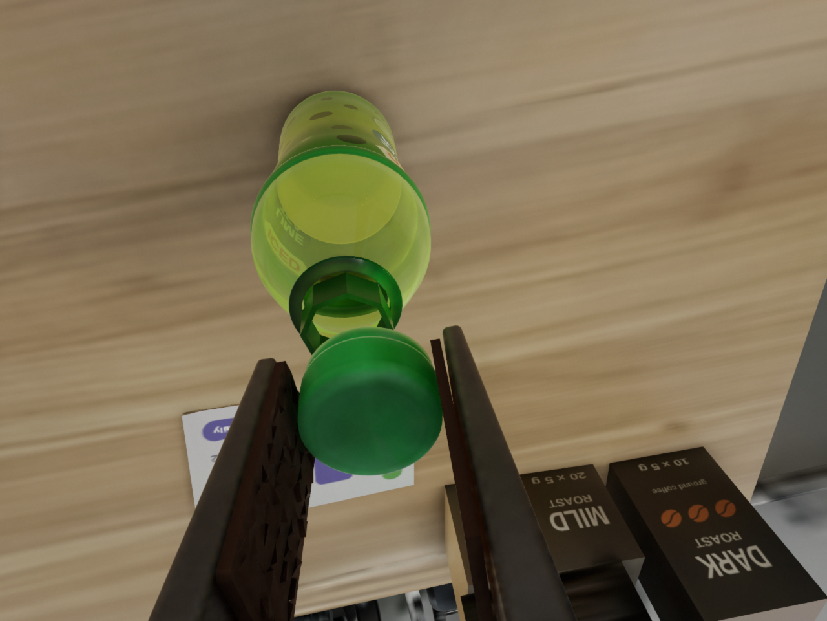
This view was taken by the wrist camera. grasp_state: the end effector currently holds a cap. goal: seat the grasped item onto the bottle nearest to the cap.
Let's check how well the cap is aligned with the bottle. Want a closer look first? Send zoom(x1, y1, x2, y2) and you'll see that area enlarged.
zoom(250, 170, 540, 460)
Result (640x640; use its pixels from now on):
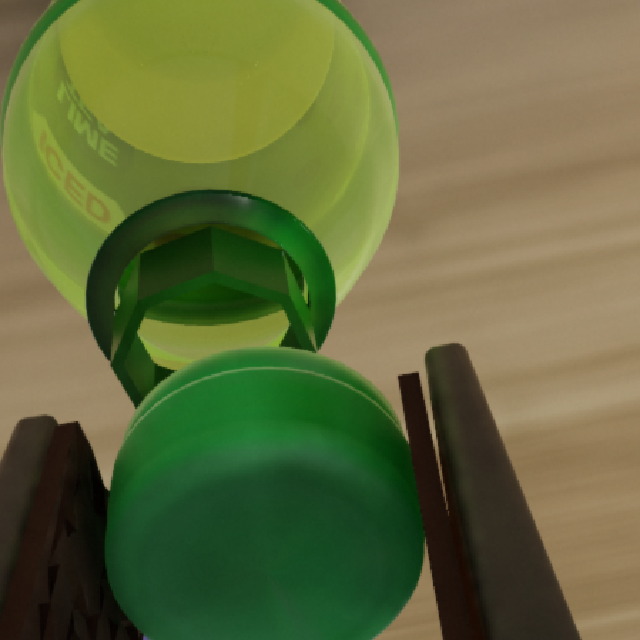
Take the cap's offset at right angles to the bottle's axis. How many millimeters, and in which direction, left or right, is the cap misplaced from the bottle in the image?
5 mm, right
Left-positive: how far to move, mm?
5 mm
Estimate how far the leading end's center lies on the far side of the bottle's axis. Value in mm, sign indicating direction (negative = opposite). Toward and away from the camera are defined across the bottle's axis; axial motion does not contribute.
-2
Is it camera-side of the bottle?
Yes.
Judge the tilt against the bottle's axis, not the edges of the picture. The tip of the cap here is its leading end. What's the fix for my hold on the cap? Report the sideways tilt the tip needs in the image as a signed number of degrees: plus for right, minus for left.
-3°
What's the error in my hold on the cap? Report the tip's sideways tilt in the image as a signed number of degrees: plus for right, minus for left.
3°
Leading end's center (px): (265, 465)
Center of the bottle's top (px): (215, 361)
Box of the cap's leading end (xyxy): [119, 346, 407, 569]
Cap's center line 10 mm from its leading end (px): (266, 532)
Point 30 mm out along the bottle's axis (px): (224, 533)
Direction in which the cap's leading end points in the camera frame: [-0.08, -0.52, 0.85]
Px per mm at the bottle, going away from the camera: 6.9
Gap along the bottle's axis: 23 mm
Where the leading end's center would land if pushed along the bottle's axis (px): (252, 341)
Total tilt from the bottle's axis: 3°
